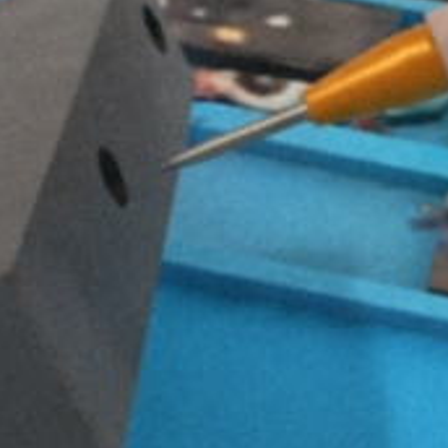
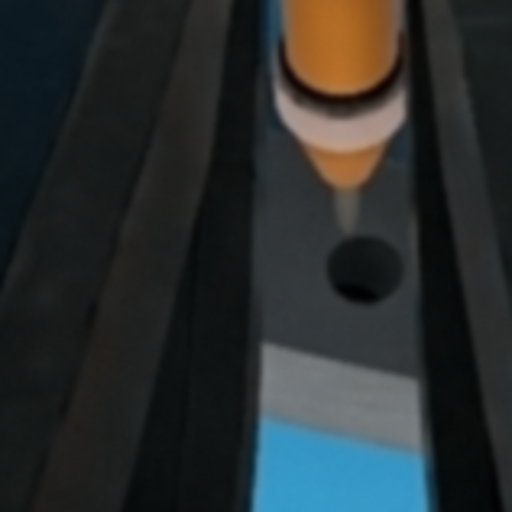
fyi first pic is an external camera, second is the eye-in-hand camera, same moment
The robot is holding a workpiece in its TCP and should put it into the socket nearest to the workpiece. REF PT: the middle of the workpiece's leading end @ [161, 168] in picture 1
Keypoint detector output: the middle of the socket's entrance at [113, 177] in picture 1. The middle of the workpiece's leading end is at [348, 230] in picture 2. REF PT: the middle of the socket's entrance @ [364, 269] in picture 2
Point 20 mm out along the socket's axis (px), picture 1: [276, 112]
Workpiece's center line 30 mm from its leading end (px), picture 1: [407, 69]
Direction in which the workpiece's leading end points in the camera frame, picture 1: [-0.93, 0.38, 0.04]
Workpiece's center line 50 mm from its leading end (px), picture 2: [340, 8]
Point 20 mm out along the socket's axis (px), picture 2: [383, 213]
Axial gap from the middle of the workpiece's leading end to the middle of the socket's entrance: 5 mm
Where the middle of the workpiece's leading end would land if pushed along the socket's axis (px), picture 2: [344, 243]
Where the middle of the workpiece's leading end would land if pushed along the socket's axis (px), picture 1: [124, 183]
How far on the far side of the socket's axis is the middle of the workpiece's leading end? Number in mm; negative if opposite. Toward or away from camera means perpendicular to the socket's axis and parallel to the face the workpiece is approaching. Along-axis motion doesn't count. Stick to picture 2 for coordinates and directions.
2
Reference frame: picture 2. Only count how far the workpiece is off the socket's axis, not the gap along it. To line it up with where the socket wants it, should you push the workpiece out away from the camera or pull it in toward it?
Pull in
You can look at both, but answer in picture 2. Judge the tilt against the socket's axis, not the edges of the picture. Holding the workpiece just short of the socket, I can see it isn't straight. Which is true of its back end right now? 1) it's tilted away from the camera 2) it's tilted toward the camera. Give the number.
1
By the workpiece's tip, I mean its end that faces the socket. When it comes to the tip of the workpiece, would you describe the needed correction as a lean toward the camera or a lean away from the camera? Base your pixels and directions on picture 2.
Away
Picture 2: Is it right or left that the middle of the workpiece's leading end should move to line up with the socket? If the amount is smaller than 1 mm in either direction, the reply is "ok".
Right
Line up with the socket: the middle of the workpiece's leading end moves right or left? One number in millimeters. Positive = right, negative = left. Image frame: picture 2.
3
